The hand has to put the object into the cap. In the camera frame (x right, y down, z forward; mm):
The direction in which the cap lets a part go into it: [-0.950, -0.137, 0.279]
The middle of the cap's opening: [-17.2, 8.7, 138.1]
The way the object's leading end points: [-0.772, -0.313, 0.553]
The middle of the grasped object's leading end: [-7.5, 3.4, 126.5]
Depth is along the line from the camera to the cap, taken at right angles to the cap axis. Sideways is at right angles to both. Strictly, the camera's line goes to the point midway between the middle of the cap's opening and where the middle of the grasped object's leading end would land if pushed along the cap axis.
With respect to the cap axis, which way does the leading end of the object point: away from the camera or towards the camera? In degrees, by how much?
away, 17°
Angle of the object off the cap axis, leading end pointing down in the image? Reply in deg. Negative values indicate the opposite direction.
-13
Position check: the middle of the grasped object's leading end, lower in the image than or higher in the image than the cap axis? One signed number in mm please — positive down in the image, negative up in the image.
-6.1
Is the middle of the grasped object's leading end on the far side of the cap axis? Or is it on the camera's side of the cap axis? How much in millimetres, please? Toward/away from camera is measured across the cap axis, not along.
camera's side, 9.1 mm
